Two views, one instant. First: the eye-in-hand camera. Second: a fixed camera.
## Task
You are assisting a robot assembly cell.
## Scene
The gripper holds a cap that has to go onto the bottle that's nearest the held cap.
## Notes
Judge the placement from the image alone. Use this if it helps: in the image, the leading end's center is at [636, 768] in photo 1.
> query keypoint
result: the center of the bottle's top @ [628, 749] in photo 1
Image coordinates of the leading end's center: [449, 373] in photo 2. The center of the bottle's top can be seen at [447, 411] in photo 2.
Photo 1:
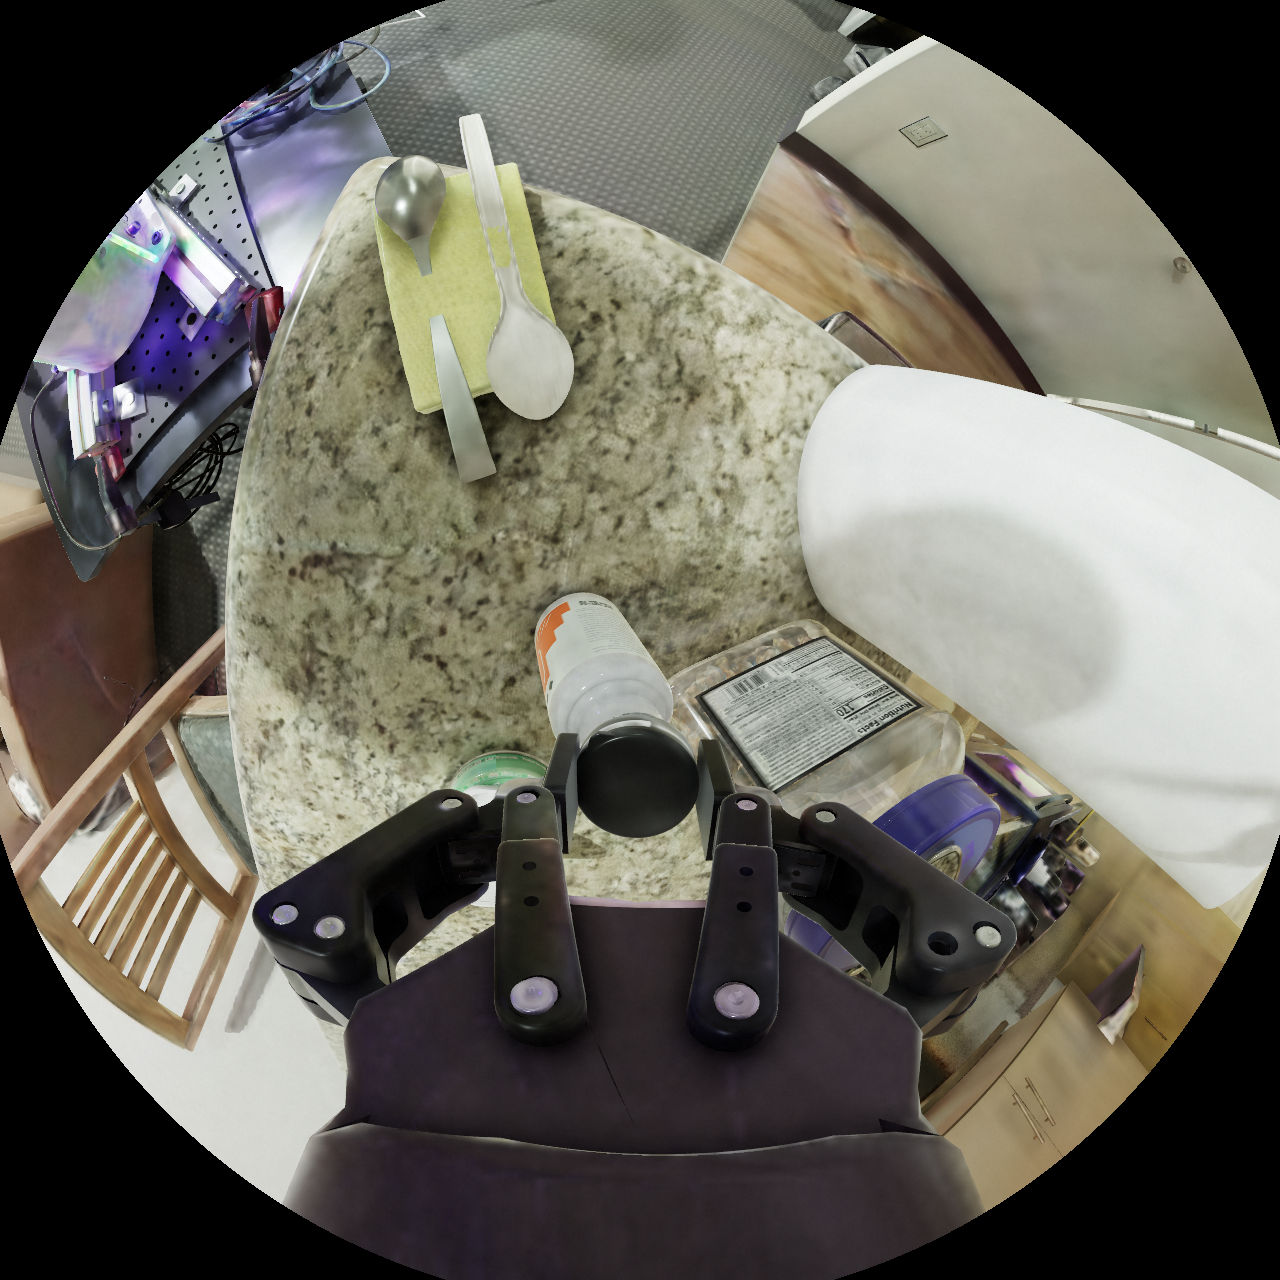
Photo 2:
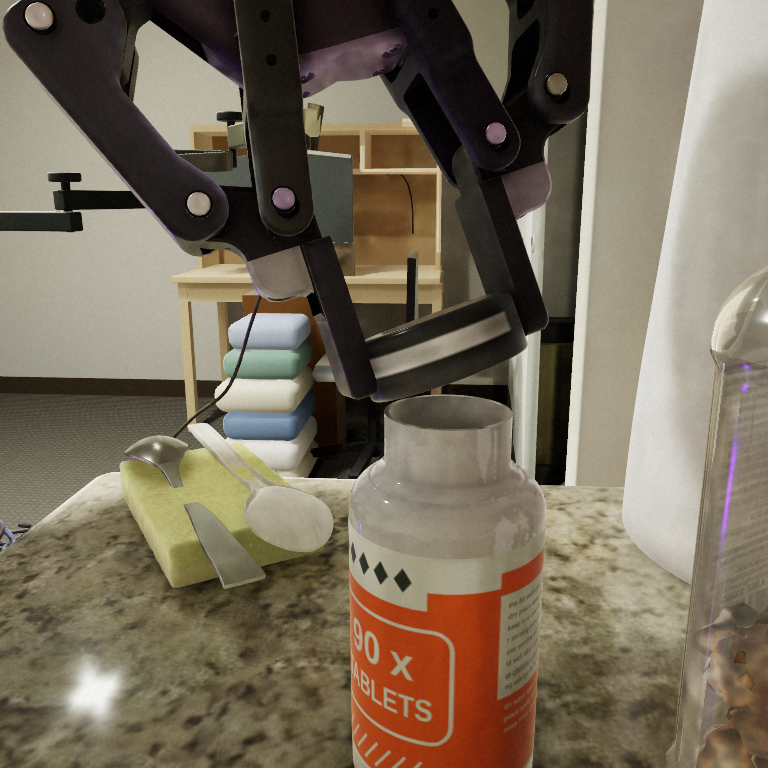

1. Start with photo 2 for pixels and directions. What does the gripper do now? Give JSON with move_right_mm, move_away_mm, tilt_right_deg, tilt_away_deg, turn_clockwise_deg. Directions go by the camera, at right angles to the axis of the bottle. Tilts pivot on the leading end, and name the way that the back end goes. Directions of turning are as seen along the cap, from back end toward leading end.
{"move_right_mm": -0.2, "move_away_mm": 0.5, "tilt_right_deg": 21, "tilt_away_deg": -7, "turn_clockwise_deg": 0}
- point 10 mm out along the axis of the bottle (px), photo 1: [636, 767]
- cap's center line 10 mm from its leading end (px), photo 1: [635, 782]
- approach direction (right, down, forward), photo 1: [-0.28, -0.41, 0.87]
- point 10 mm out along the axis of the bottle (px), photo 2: [448, 372]
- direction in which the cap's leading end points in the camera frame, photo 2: [0.34, 0.93, 0.09]
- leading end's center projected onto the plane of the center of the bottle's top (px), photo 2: [448, 411]
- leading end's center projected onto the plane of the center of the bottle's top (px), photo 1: [628, 751]
